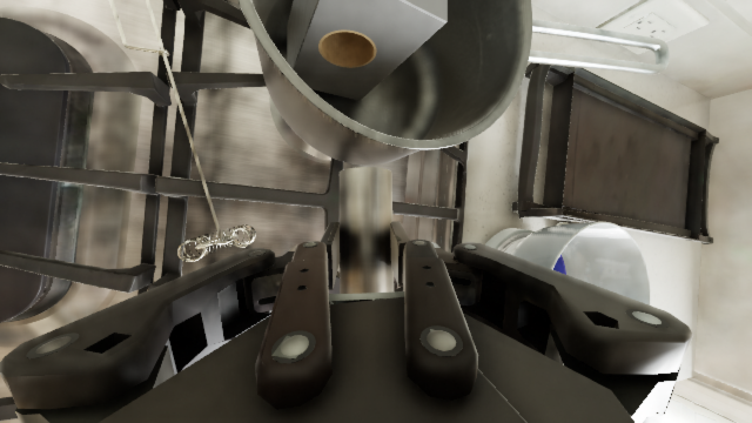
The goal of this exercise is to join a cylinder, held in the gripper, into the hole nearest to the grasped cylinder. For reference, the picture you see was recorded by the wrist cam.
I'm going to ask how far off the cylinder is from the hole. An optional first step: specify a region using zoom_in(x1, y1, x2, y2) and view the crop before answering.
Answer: zoom_in(150, 0, 560, 410)
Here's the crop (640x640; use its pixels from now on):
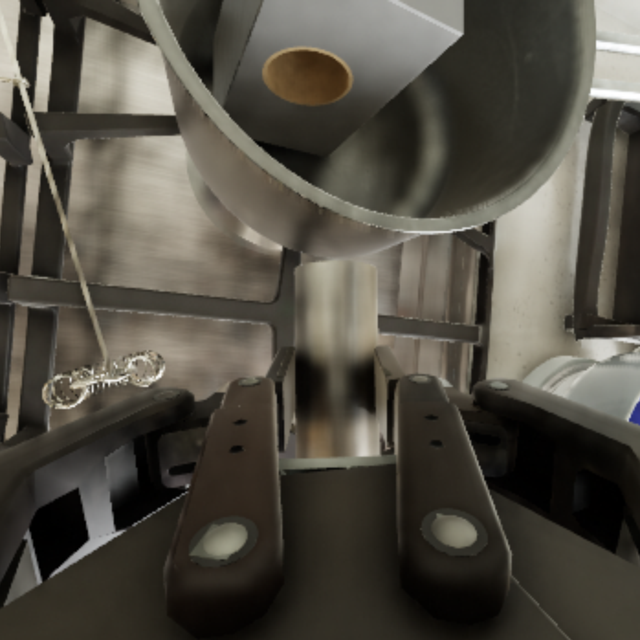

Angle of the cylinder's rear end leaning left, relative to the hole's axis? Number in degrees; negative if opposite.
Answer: -1

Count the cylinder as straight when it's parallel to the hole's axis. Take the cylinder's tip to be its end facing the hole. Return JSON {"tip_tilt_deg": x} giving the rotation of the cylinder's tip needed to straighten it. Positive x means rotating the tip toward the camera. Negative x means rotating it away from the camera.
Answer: {"tip_tilt_deg": 3}

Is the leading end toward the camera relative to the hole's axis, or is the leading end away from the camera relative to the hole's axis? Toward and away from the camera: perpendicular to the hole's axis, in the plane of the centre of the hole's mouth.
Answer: toward

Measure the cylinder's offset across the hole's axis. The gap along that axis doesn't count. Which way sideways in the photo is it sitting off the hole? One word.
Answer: right
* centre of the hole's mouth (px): [308, 79]
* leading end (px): [335, 269]
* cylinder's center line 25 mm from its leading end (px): [336, 335]
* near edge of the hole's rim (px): [306, 50]
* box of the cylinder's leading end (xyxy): [294, 260, 377, 277]
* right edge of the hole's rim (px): [349, 81]
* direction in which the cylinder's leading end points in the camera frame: [-0.01, -1.00, 0.04]
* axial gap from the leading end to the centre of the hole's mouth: 77.5 mm
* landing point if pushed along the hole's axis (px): [336, 64]
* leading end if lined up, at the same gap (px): [308, 273]
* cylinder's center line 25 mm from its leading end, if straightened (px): [335, 335]
